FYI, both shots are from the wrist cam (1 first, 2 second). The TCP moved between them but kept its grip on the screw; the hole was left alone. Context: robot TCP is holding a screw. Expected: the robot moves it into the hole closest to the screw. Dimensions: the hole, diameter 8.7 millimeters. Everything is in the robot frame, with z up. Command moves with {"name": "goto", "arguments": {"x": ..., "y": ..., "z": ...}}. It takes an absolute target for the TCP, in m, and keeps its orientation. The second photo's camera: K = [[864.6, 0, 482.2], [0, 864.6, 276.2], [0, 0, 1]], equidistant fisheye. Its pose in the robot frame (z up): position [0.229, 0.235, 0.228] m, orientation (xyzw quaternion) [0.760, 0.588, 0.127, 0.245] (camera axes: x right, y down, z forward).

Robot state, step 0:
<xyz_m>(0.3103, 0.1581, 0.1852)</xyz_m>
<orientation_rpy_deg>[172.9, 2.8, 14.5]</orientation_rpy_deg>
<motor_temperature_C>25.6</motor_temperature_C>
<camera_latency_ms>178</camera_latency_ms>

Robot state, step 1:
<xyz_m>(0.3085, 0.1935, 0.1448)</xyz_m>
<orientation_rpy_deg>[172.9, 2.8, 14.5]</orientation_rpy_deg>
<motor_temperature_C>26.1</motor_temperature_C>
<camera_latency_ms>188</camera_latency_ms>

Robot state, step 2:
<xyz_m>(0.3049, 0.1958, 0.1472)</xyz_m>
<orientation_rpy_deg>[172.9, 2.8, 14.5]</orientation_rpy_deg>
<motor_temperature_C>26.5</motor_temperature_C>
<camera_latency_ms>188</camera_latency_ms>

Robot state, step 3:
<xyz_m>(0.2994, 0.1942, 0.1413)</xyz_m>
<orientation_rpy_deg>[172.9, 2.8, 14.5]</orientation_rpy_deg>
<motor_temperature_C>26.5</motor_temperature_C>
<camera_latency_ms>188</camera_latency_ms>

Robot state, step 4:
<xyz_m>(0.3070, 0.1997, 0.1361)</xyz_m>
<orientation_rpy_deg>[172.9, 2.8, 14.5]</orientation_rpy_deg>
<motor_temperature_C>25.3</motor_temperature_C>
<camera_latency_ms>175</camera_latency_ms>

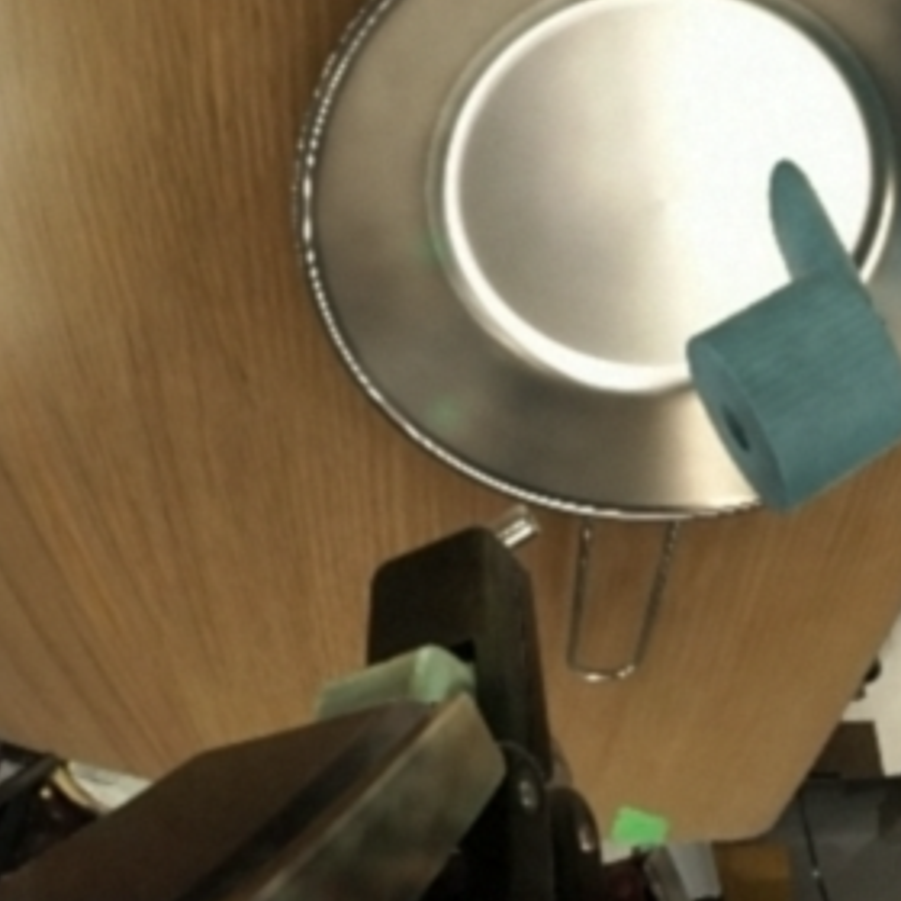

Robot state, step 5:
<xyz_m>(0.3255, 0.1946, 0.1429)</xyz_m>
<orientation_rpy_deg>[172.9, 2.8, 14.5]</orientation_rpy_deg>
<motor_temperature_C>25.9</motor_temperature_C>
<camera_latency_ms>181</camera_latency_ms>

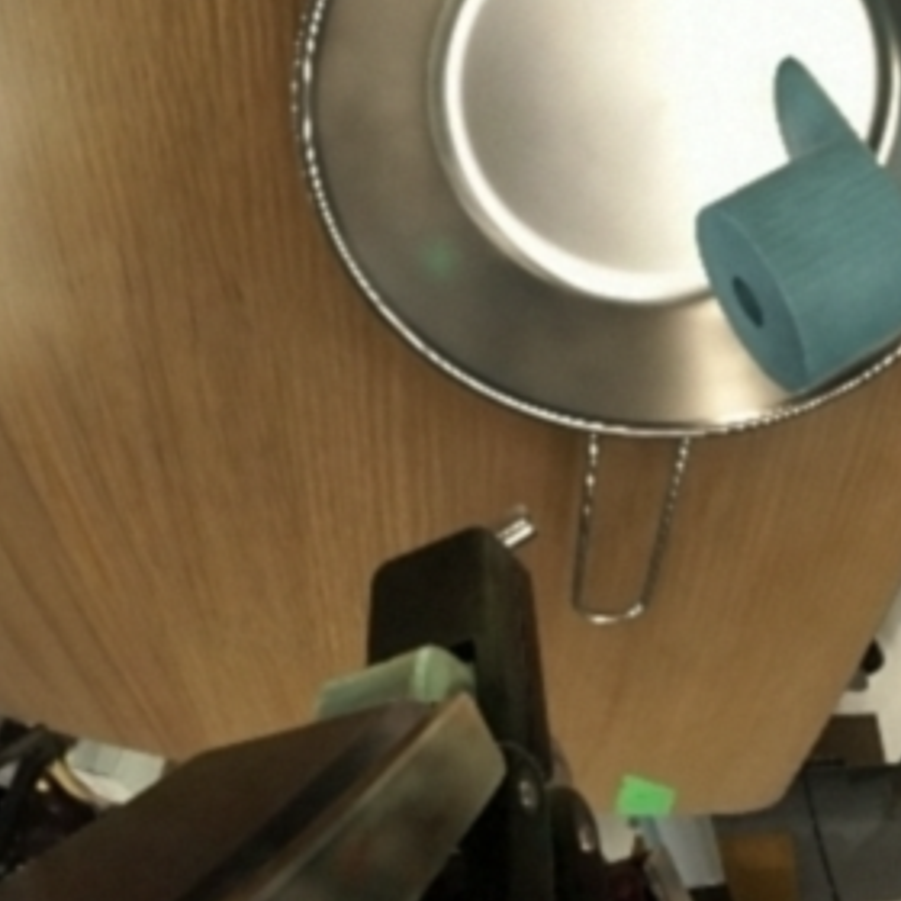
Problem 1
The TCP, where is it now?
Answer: (0.3255, 0.1946, 0.1429)
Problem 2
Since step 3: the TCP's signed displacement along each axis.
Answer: (0.0261, 0.0004, 0.0016)
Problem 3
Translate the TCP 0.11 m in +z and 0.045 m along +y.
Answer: {"name": "goto", "arguments": {"x": 0.3255, "y": 0.2396, "z": 0.2529}}
